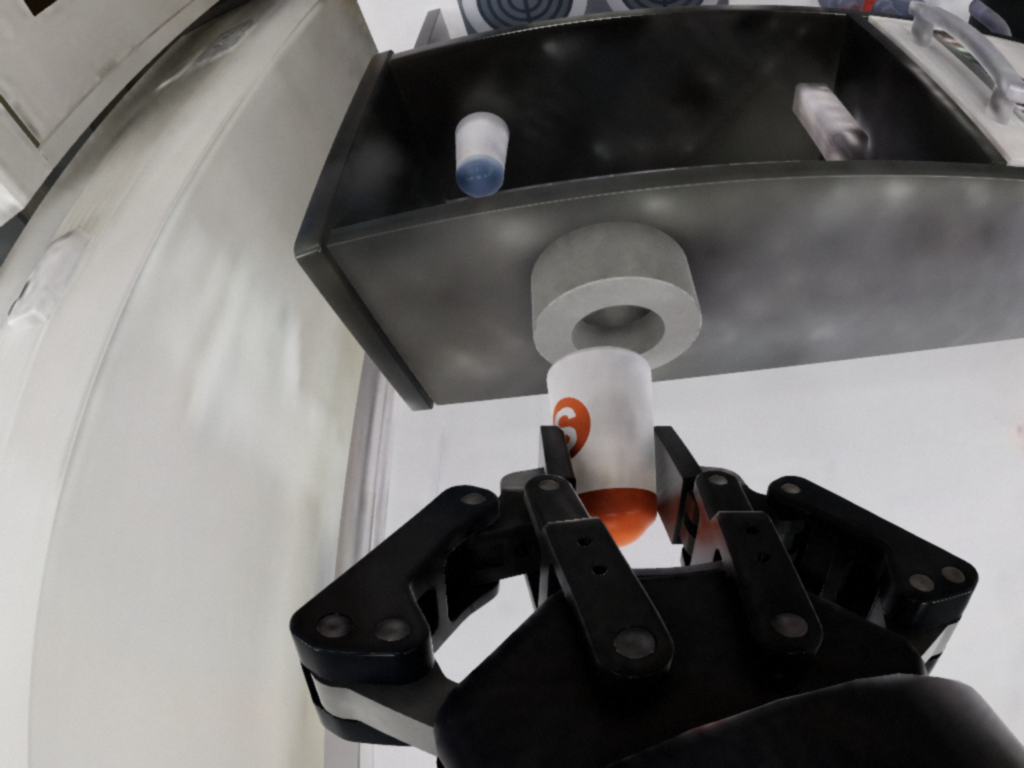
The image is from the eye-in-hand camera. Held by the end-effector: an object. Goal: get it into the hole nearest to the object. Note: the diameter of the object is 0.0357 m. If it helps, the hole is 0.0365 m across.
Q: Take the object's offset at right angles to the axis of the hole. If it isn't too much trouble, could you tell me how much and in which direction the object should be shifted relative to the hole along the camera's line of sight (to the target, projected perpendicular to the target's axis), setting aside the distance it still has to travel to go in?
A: 13 mm away from the camera
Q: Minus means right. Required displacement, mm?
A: -9 mm
